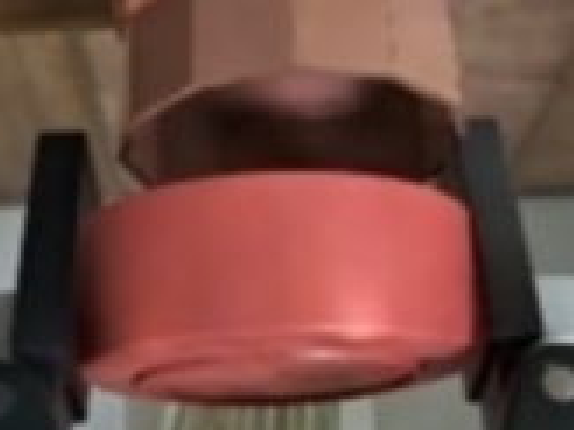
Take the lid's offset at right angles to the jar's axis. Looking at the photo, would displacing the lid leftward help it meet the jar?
No
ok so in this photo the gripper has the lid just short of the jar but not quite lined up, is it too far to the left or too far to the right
too far to the left
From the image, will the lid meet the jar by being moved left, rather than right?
No
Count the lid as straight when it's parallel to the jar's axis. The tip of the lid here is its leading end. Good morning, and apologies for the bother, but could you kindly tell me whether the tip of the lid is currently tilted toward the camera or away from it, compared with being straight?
Toward
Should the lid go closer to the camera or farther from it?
Closer
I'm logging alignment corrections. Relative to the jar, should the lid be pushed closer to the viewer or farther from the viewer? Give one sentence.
It should be pushed closer to the viewer.
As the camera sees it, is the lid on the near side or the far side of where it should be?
the far side
